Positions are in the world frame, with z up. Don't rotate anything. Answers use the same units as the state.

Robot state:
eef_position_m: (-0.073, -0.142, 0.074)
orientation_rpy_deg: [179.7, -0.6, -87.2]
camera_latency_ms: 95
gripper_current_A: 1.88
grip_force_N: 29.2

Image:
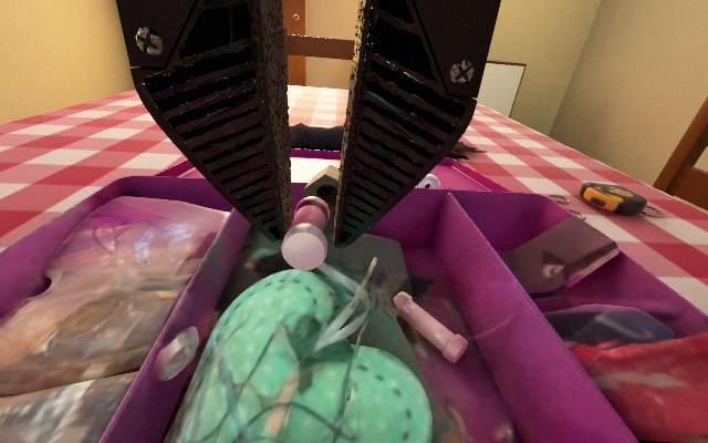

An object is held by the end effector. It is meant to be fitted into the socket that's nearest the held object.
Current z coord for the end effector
0.074 m
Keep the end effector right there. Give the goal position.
(-0.073, -0.142, 0.074)
